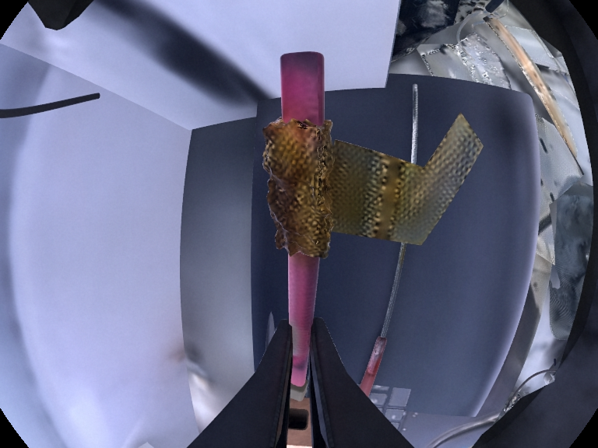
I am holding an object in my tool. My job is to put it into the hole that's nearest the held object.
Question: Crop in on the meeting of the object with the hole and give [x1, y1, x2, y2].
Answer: [230, 338, 340, 448]
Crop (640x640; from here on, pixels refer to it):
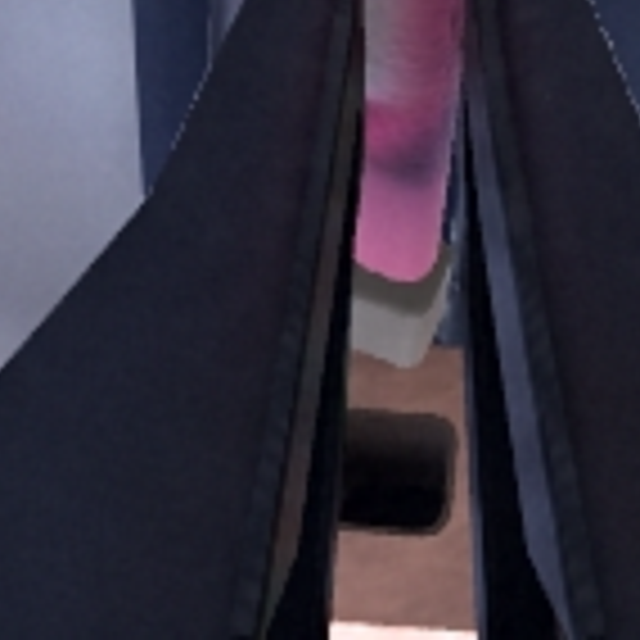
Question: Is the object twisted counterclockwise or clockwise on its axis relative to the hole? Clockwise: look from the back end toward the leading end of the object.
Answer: clockwise
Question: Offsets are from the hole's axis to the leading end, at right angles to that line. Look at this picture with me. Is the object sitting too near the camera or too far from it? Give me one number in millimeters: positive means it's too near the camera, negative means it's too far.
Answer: -14.2 mm
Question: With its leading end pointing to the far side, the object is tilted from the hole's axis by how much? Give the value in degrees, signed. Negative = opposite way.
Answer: +5.1
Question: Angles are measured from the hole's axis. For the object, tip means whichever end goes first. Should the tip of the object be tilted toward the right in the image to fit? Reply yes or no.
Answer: yes
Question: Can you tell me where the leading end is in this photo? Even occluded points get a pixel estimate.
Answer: x=392, y=324
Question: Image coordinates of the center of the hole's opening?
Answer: x=381, y=471
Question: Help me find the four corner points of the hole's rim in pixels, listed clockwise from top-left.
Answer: x=324, y=411, x=451, y=421, x=441, y=531, x=308, y=519
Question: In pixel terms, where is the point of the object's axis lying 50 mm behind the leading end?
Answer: x=398, y=167
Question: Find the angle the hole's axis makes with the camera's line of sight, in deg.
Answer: 16.0°
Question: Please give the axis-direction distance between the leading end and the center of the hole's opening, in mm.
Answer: 16.6 mm
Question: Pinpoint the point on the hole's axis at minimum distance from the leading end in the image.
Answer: x=374, y=434
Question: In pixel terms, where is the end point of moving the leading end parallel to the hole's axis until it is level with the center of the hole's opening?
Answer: x=398, y=369
